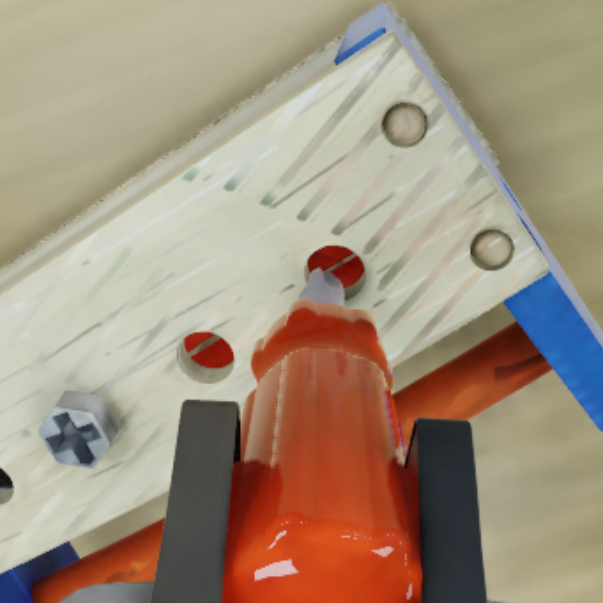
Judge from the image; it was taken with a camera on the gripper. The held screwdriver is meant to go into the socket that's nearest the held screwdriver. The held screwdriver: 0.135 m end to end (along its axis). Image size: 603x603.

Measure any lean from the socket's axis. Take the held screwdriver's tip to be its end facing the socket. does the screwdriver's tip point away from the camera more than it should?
yes
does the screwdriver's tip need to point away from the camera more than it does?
no
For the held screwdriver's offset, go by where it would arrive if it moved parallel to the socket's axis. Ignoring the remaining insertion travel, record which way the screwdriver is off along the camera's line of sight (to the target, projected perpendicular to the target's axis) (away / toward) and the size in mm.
Away, 0.8 mm
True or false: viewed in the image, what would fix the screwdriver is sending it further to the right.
True
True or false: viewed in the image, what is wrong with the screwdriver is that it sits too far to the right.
False
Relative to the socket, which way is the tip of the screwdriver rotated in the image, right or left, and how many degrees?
Left, 3 degrees
